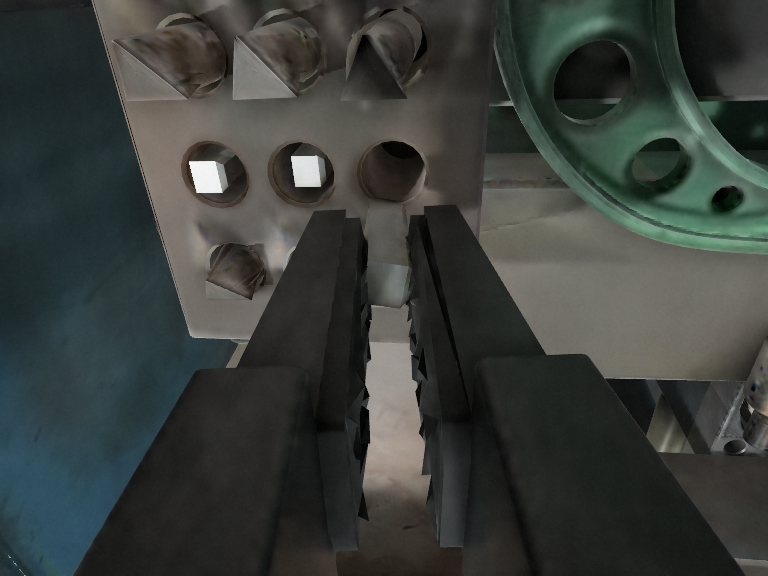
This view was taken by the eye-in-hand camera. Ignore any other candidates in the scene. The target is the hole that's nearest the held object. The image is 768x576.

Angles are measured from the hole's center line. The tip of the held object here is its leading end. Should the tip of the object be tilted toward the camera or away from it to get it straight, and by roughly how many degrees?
Toward the camera, 4°

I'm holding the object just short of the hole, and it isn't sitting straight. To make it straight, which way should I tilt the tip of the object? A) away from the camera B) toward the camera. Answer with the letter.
B

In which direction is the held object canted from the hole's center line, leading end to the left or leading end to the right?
Left

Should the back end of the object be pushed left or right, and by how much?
Left, 6°

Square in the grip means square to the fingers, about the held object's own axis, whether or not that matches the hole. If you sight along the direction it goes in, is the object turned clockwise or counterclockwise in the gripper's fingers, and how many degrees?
Clockwise, 12 degrees

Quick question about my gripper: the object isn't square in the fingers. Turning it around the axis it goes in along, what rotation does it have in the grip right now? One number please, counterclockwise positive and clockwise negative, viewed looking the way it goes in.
-12°

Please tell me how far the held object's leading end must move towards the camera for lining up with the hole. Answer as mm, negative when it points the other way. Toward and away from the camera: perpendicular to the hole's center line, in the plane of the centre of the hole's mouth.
2.8

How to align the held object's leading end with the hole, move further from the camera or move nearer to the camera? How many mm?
2.8 mm nearer

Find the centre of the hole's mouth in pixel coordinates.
(393, 174)

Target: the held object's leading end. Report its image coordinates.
(385, 216)

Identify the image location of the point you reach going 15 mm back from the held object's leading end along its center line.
(386, 255)

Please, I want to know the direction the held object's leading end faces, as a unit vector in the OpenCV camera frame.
[-0.01, -0.48, 0.87]

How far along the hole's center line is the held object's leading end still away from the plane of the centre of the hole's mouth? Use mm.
12.8 mm

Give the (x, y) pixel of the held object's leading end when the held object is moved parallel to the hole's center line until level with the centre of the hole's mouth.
(392, 188)

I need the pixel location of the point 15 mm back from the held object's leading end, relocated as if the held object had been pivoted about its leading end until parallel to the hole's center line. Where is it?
(374, 260)

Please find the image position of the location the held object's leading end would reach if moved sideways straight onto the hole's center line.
(386, 200)

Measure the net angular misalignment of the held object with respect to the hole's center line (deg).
7
